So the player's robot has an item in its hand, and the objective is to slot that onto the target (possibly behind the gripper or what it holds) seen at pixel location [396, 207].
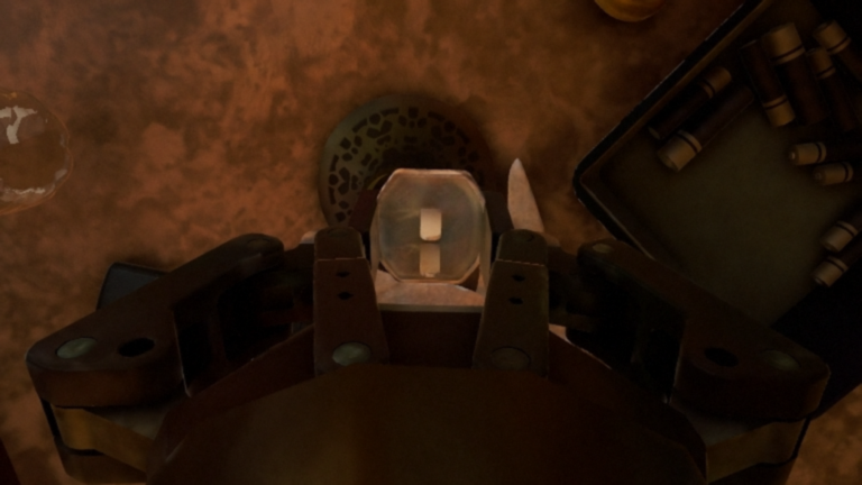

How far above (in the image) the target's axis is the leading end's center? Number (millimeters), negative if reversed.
-2.3
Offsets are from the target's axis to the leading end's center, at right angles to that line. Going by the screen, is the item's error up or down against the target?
The error is down on the screen.
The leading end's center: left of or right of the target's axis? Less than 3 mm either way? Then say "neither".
Right
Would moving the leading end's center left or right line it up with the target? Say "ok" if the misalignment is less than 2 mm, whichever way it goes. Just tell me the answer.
Left
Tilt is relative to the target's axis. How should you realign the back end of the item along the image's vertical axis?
Tilt it up
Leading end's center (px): x=430, y=226
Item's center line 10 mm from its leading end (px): x=430, y=241
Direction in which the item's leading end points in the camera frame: [0.01, -0.50, 0.86]
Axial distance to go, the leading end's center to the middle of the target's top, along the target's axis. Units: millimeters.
Hard to tell from nearly end-on: about 17 to 38 mm. A side view would help.
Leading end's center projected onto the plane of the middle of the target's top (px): x=431, y=213
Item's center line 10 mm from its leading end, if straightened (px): x=430, y=231
